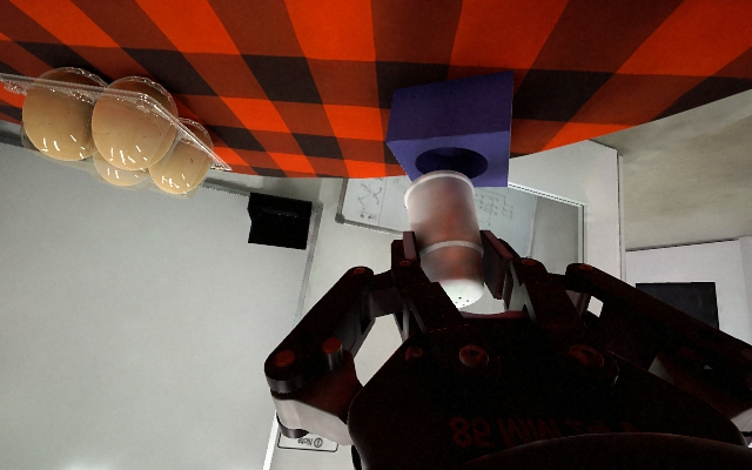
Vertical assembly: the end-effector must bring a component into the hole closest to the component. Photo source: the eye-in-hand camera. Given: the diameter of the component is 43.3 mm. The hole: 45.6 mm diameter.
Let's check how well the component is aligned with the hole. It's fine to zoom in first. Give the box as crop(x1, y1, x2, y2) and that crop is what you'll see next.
crop(290, 90, 530, 330)
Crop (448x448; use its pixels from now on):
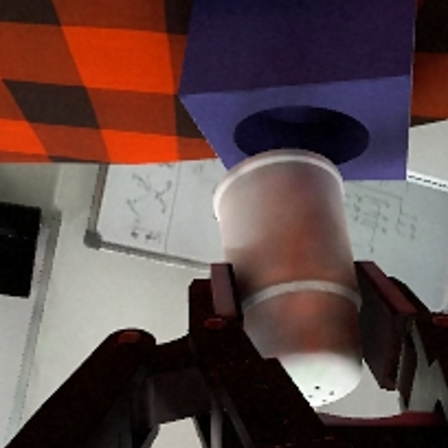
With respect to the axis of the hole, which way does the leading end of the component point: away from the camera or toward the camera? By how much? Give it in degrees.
Away, 22°
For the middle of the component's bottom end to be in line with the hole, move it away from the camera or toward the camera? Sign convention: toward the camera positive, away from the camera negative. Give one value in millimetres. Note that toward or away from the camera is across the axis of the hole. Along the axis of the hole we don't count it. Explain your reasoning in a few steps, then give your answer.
Leading end at [276, 195], hole at [299, 140]
Gap along the axis ≈ 19.4 mm
Pushed straight in, it lands at [282, 143]
Its miss has a component of 3.5 px away from the camera
Scale that way ≈ 1.35 px/mm
Offset = 3.5 / 1.35 = 2.6 mm
Answer: 2.6
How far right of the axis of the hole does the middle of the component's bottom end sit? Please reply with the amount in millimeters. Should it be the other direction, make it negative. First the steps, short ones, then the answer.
Leading end at [276, 195], hole at [299, 140]
Gap along the axis ≈ 19.4 mm
Pushed straight in, it lands at [282, 143]
Its miss has a component of 16.2 px left
Scale that way ≈ 2.95 px/mm
Offset = 16.2 / 2.95 = 5.5 mm
Answer: -5.5
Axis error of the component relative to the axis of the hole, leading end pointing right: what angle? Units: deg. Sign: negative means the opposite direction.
-12
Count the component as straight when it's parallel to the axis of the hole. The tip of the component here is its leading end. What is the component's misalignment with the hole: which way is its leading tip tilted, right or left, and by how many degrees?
Left, 12 degrees
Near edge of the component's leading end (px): [275, 147]
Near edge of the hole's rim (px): [304, 105]
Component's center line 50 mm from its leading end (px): [298, 321]
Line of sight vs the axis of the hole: 63°
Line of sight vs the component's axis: 48°
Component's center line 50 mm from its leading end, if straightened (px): [259, 339]
